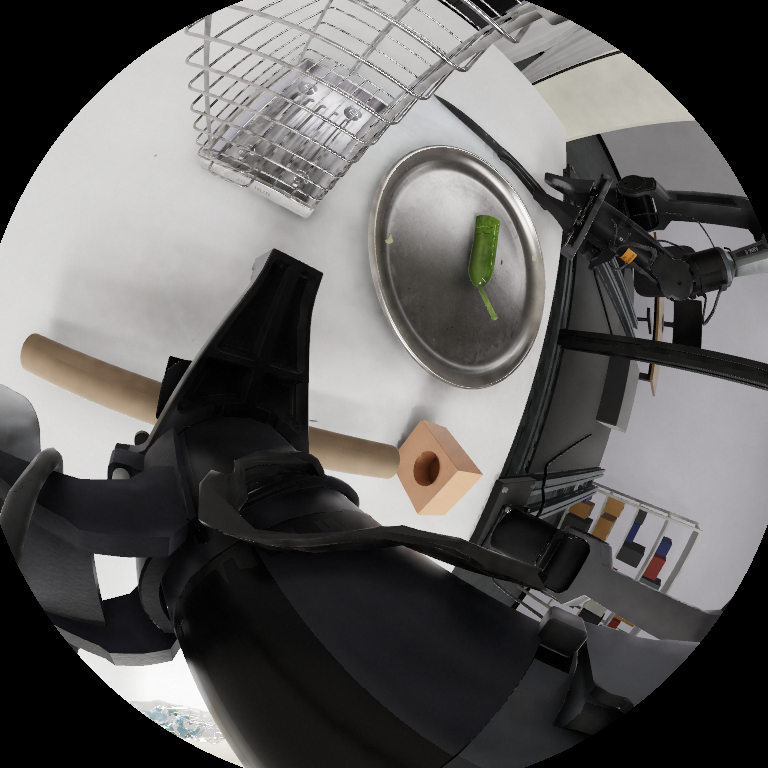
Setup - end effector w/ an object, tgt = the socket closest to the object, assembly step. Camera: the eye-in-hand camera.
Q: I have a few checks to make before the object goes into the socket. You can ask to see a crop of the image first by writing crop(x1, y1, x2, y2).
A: crop(290, 380, 490, 580)
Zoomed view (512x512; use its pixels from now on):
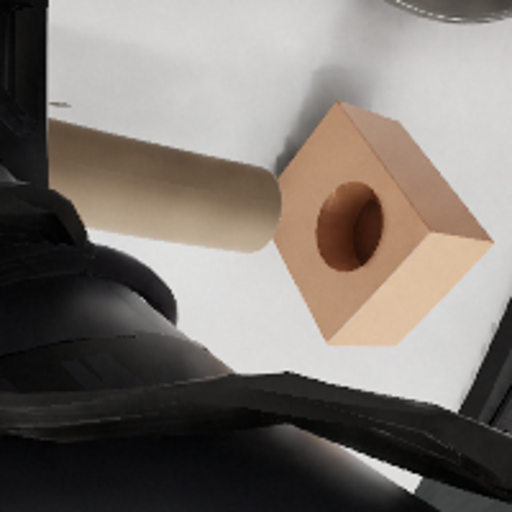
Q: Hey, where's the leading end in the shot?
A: [260, 211]
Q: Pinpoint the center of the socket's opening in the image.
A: [348, 226]
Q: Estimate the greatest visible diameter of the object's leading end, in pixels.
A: 86 px
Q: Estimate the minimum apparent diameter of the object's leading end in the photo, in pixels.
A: 47 px
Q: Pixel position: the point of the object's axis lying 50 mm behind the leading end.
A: [100, 181]
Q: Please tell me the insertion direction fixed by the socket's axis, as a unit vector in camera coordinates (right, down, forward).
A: [0.78, 0.32, 0.53]
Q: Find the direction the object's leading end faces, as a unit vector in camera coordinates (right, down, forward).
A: [0.84, 0.28, 0.47]
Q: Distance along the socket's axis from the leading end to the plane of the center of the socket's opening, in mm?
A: 33 mm
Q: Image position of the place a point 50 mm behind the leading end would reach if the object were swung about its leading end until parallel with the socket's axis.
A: [108, 177]
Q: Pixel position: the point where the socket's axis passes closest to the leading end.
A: [268, 211]
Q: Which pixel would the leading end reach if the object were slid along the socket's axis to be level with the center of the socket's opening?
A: [340, 226]
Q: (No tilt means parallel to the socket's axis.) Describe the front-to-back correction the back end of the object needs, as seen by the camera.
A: Leaning toward the camera
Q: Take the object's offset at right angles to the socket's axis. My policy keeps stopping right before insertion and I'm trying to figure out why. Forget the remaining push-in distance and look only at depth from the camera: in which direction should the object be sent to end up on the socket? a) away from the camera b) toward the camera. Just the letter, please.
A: b
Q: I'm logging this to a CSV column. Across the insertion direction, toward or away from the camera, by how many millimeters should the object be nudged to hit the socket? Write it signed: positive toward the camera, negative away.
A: 3
